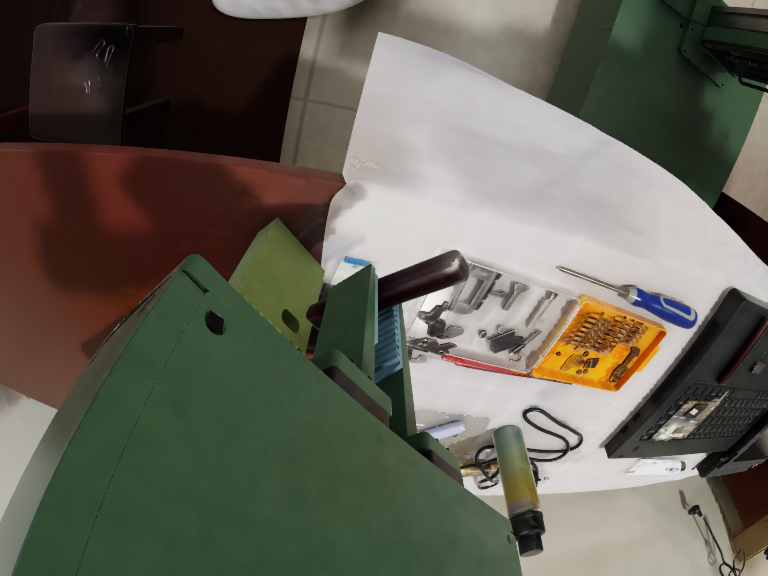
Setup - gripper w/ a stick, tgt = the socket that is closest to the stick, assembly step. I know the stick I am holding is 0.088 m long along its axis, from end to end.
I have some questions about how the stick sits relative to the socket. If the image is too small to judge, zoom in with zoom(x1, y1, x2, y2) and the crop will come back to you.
zoom(240, 280, 340, 380)
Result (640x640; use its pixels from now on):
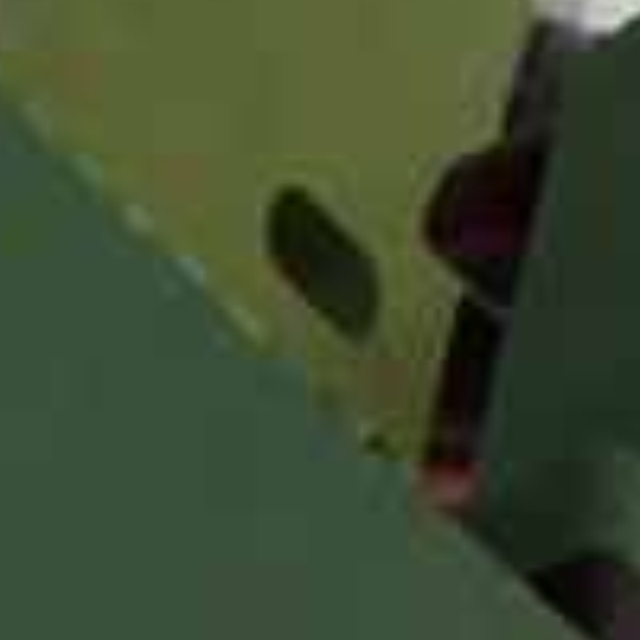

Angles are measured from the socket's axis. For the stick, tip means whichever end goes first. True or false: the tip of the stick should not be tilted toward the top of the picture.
True

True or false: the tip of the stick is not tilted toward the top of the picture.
False

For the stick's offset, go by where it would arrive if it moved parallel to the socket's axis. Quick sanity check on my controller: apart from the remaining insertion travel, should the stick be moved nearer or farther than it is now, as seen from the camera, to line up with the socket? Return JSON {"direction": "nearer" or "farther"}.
{"direction": "farther"}

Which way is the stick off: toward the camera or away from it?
Toward the camera, 7 mm.

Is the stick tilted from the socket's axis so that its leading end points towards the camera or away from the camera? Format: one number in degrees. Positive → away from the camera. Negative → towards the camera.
14.0

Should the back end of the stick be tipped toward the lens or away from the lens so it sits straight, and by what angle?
Away from the lens, 14.0°
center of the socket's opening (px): (324,263)
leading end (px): (464,246)
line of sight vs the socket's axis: 56.8 degrees
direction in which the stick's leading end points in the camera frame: [-0.79, 0.29, 0.53]
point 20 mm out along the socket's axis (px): (494,160)
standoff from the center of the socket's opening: 1.7 cm
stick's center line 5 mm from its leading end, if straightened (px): (510,219)
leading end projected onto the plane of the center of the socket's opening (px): (312,335)
